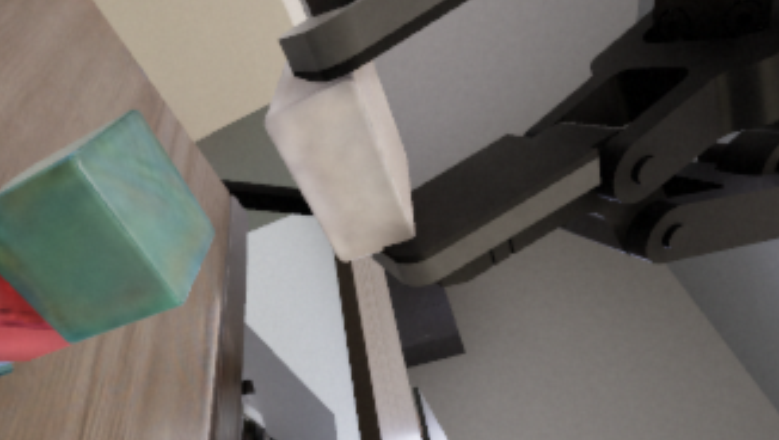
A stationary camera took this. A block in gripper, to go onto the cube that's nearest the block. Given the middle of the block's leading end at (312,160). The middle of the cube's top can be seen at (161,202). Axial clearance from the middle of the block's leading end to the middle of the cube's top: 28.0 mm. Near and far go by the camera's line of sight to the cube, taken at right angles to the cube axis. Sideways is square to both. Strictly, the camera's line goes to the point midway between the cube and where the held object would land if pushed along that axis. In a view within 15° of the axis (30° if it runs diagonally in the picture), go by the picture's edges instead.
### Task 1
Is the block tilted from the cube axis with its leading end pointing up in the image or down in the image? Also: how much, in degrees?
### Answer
1° up
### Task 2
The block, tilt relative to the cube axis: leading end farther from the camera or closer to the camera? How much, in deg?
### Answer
6° farther
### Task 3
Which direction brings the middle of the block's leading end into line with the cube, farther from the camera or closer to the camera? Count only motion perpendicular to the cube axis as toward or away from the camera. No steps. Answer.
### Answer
Closer
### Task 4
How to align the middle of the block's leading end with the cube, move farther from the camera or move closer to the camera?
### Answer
Closer
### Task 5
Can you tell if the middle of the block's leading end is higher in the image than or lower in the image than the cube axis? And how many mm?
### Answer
4 mm lower
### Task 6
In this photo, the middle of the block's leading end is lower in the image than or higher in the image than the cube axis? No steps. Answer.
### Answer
Lower
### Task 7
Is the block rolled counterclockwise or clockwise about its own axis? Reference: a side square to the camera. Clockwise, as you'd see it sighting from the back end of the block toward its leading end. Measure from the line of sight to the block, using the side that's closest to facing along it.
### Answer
Counterclockwise
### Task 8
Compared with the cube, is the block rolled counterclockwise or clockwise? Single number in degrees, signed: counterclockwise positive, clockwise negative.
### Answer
8
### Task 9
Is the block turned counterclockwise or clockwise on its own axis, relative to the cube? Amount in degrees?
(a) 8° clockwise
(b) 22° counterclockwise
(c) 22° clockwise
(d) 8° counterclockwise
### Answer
d
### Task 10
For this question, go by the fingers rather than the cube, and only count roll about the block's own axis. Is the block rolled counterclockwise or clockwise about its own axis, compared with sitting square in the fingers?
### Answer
Counterclockwise
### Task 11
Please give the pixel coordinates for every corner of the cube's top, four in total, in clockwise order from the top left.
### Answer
(69,154), (139,104), (219,231), (185,308)
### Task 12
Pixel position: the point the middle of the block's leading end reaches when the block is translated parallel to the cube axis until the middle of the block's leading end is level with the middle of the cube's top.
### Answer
(192,213)
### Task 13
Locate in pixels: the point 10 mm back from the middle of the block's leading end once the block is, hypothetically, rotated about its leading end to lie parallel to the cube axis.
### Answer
(362,138)
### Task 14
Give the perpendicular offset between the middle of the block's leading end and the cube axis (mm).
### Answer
11
